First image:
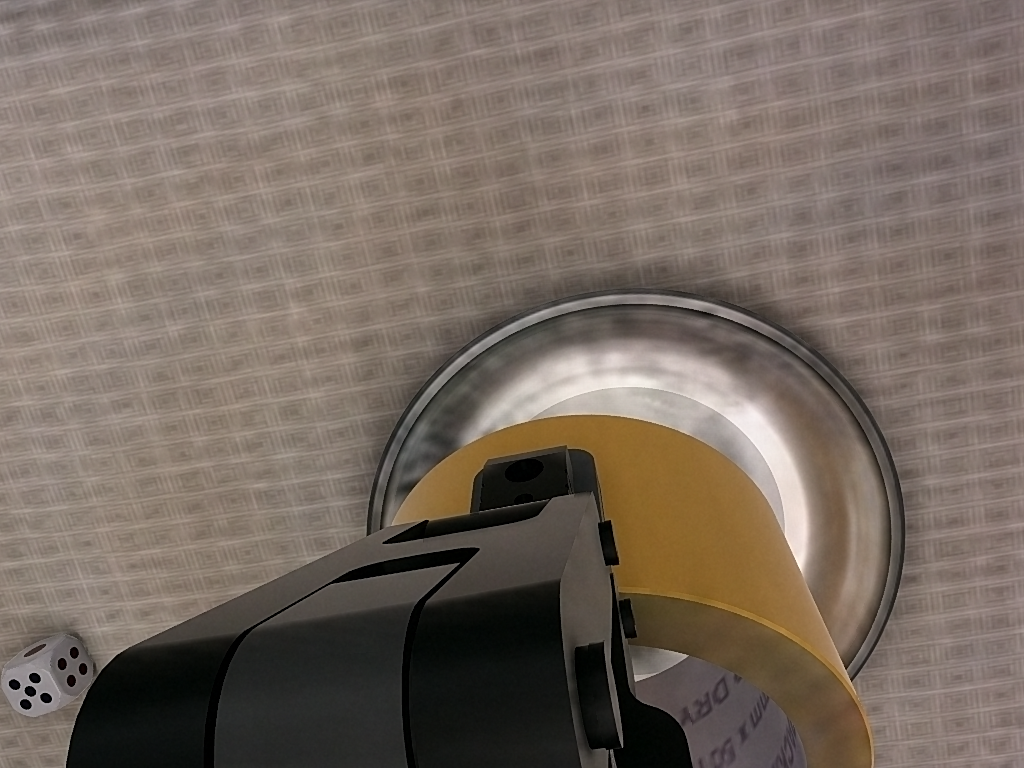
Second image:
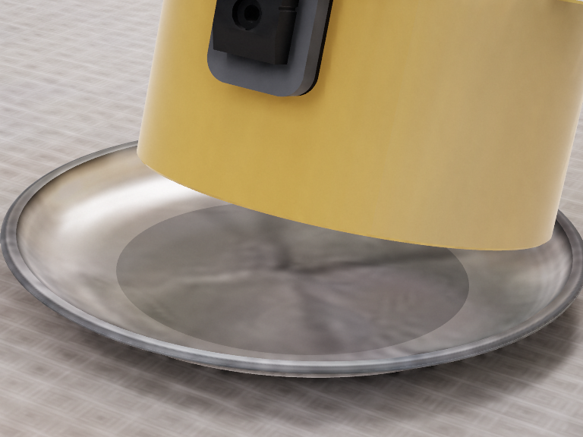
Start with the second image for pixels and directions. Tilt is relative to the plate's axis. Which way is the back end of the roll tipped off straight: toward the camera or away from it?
The back end is tipped away from the camera.

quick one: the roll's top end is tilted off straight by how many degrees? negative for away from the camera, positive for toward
-12°

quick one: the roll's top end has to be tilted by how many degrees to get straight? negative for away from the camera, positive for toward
+12°

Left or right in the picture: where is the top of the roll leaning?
Right

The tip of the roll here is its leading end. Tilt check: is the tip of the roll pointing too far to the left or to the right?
left

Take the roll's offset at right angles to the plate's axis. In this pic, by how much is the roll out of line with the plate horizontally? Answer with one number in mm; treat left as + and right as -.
-11 mm

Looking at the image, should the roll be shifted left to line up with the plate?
Yes

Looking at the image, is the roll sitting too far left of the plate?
No

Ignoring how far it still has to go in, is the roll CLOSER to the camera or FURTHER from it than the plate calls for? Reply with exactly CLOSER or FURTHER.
CLOSER

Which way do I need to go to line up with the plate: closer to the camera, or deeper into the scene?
Deeper into the scene.
